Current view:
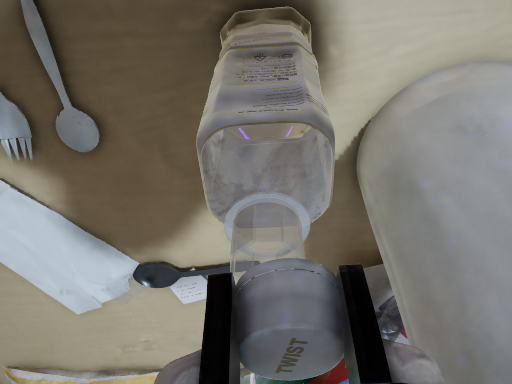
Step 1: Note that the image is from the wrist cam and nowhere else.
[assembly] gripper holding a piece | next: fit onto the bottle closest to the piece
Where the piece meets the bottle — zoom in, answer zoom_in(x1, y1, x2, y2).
zoom_in(180, 170, 380, 370)
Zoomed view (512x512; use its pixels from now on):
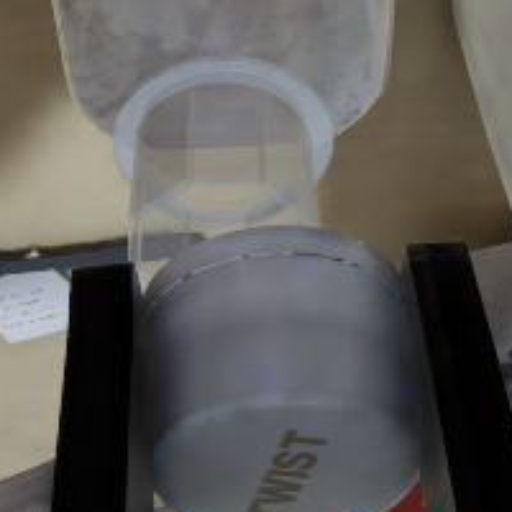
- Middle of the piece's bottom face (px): (273, 310)
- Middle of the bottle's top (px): (221, 248)
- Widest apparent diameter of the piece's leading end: 265 px
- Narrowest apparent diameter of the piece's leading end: 158 px
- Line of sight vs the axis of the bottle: 47.4°
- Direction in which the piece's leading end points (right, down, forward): [-0.01, -0.66, 0.75]
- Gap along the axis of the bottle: 13.8 mm
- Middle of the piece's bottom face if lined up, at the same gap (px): (221, 332)
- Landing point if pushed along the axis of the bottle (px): (269, 227)
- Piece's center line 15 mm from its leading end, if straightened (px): (278, 418)
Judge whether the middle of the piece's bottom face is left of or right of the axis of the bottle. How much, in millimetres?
6.4 mm right
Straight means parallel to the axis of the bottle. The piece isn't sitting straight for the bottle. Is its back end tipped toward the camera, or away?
Away
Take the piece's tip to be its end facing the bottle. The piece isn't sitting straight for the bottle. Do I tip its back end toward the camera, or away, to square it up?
Toward
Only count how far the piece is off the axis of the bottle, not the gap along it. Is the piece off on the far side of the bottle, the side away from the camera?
No
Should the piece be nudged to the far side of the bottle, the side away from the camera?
Yes
